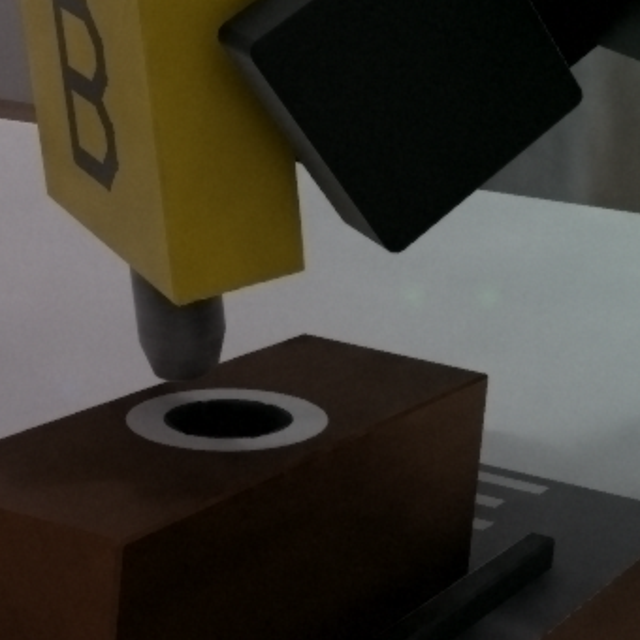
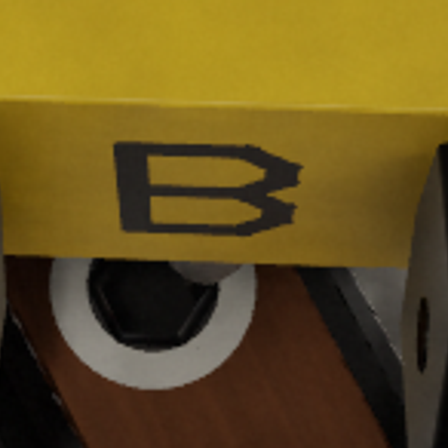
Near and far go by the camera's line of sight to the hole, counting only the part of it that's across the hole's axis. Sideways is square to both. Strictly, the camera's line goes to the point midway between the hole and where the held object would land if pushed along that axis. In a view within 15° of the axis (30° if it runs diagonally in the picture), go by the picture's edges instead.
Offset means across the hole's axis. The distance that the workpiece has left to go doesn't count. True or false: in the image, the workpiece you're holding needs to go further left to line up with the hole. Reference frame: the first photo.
False
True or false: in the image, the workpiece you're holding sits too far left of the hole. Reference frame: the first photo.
True
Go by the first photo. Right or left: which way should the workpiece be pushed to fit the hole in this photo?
It should be pushed to the right.
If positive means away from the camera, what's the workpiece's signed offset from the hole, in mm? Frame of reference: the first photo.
+2 mm
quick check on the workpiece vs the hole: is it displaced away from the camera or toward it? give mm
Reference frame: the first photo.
away from the camera, 2 mm
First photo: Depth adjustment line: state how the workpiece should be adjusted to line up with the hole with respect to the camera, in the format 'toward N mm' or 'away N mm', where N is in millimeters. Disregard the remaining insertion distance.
toward 2 mm
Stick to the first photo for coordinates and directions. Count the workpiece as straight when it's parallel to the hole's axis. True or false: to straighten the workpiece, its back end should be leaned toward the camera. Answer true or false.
false
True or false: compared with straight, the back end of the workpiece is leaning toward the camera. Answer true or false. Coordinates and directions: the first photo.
true
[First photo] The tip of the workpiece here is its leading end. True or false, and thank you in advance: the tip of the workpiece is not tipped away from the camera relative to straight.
False
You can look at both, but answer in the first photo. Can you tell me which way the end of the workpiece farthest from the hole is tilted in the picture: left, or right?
Left
